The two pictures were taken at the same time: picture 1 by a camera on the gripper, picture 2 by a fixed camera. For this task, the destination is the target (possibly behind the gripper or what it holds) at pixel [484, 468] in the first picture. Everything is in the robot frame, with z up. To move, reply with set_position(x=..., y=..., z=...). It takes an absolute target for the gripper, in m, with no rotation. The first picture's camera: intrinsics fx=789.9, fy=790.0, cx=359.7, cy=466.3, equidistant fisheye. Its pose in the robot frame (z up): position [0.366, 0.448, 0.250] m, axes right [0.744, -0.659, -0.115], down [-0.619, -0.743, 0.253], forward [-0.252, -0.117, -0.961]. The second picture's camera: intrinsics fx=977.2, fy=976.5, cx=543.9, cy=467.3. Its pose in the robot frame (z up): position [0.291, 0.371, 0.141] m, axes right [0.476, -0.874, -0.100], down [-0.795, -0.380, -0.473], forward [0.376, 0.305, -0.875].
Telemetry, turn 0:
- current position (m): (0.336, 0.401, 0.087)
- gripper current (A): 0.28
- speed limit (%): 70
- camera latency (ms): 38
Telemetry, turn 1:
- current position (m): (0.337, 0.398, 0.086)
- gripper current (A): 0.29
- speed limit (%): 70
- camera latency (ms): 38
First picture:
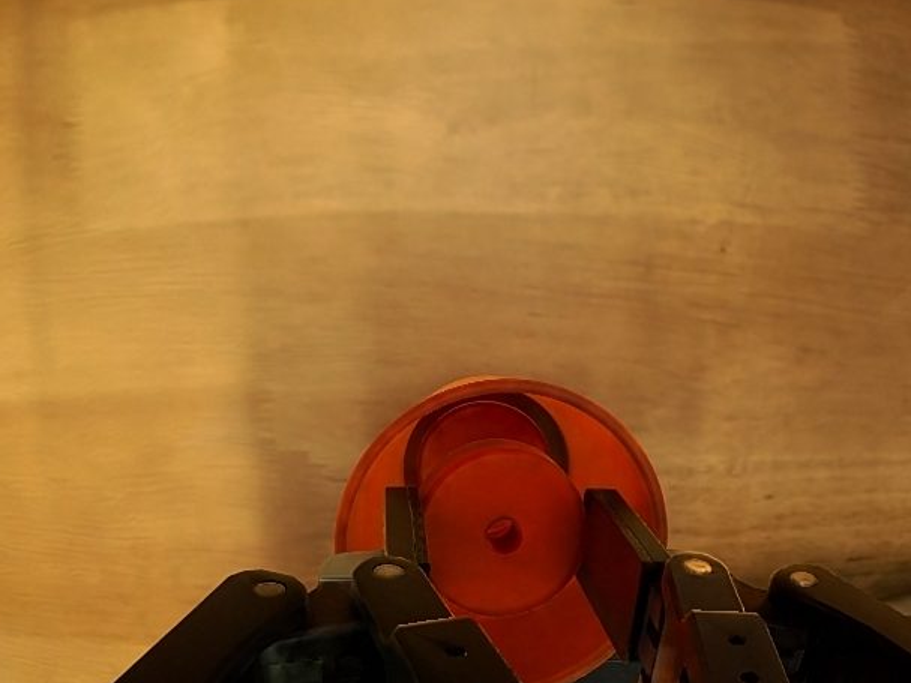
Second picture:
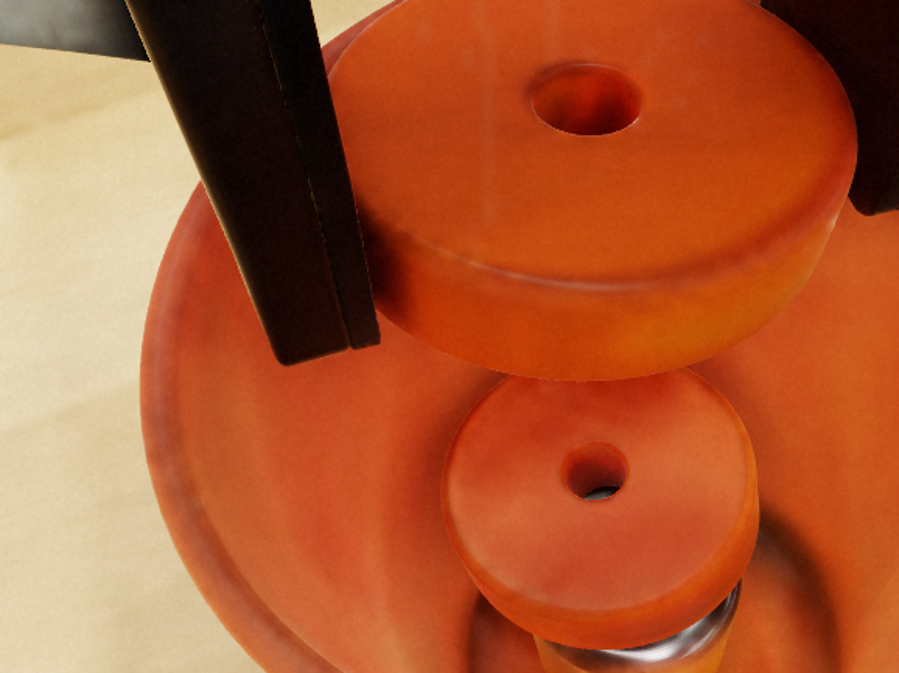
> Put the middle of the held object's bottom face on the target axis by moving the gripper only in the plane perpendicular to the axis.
set_position(x=0.337, y=0.399, z=0.086)
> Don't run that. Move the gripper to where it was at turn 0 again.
set_position(x=0.336, y=0.401, z=0.087)
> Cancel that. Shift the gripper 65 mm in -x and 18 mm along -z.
set_position(x=0.272, y=0.398, z=0.068)
